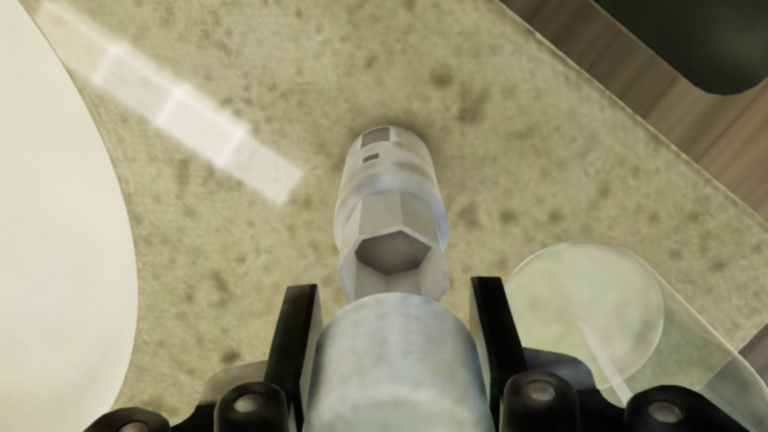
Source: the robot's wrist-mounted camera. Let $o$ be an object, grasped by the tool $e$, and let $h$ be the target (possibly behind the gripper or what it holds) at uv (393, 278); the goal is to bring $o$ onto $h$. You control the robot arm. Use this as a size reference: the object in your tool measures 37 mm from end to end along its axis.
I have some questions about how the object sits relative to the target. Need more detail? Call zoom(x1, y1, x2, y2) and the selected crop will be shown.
zoom(250, 152, 530, 432)
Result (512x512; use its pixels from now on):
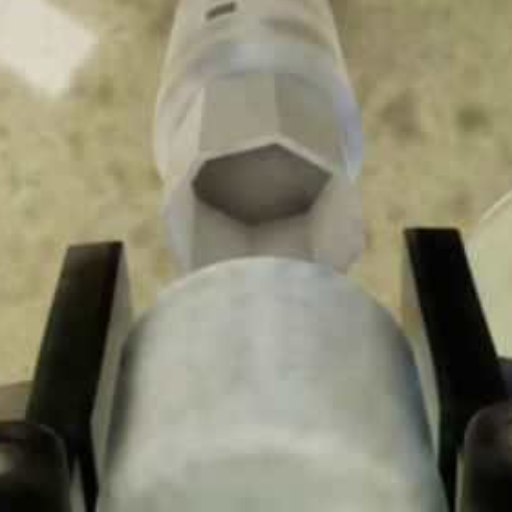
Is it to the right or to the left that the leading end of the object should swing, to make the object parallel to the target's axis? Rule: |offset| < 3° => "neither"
neither
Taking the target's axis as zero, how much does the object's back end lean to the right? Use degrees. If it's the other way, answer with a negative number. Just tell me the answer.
-1
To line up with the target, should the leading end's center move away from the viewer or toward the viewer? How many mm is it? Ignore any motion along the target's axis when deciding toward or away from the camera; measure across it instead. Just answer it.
Toward, 4 mm
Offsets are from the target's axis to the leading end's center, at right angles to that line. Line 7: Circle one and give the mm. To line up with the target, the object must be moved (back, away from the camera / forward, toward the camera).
Forward, toward the camera, 4 mm
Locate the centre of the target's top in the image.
(262, 230)
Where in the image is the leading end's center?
(266, 381)
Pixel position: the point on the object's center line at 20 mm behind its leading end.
(266, 484)
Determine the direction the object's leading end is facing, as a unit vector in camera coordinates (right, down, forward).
[0.02, -0.34, 0.94]
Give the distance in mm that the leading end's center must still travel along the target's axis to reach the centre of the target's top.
35 mm
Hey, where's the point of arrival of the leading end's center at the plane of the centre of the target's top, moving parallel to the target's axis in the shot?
(262, 255)
